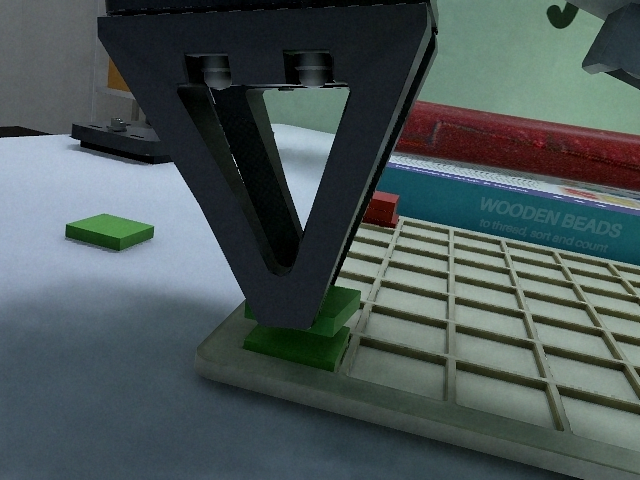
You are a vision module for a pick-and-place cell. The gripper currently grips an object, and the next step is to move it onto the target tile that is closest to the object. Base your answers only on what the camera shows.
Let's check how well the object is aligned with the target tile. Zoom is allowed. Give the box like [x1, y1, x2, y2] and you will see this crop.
[200, 180, 400, 380]
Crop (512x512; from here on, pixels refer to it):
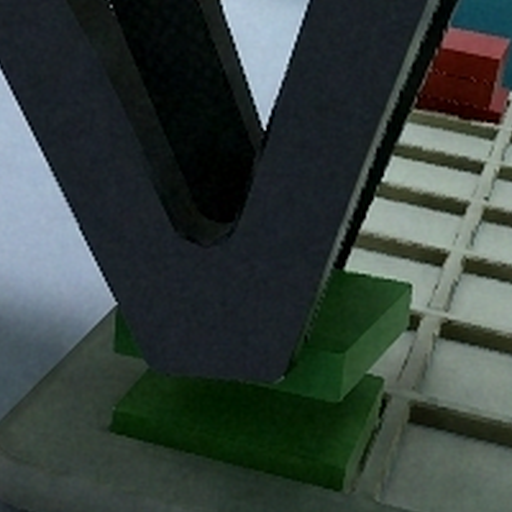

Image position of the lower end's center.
[266, 339]

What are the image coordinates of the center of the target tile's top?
[257, 391]

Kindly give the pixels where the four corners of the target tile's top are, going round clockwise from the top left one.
[180, 326], [387, 376], [346, 469], [109, 409]

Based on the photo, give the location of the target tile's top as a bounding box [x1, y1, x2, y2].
[109, 326, 387, 469]

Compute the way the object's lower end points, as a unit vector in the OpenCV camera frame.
[-0.09, 0.97, 0.24]

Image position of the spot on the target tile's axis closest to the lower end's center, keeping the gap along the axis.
[266, 338]

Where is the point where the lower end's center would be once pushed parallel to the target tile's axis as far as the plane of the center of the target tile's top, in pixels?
[257, 393]

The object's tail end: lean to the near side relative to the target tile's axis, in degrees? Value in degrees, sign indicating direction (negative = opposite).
-1.5

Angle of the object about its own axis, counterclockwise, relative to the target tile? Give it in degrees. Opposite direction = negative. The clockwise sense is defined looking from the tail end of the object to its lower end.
-7.7

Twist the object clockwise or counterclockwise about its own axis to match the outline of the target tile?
counterclockwise

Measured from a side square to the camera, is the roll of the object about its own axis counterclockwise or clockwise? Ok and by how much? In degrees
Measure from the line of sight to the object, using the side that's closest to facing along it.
clockwise, 19.6°

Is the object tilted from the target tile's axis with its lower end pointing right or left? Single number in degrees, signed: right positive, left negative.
4.5

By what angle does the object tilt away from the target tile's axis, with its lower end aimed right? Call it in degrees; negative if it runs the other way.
4.5
